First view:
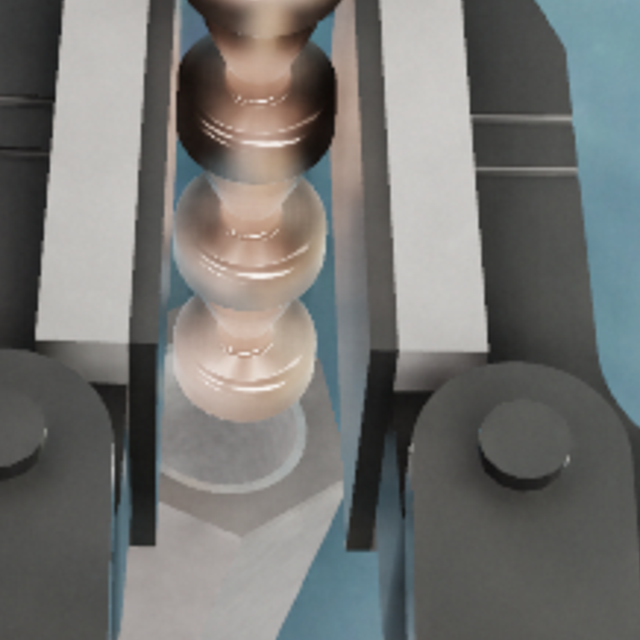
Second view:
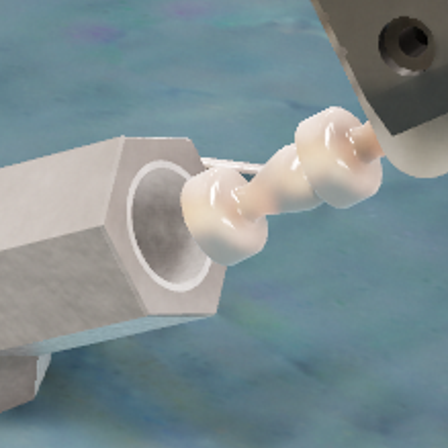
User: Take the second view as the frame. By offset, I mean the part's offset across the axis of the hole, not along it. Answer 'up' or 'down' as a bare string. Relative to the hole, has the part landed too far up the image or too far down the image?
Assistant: down
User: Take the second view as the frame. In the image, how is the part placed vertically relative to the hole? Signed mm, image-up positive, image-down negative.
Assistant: -1 mm
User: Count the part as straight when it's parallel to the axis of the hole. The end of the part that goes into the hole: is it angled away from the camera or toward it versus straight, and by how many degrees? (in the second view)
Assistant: Toward the camera, 11°
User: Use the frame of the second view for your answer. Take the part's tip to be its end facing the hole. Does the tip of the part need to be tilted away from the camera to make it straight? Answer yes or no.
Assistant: yes
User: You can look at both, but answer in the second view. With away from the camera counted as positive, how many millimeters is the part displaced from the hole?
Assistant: -1 mm
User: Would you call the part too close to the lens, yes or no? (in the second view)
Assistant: Yes
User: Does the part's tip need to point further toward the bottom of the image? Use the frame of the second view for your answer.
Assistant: No
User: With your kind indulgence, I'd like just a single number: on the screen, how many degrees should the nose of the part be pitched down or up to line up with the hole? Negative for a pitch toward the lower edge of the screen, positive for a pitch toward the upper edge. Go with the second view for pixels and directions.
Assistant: +12°
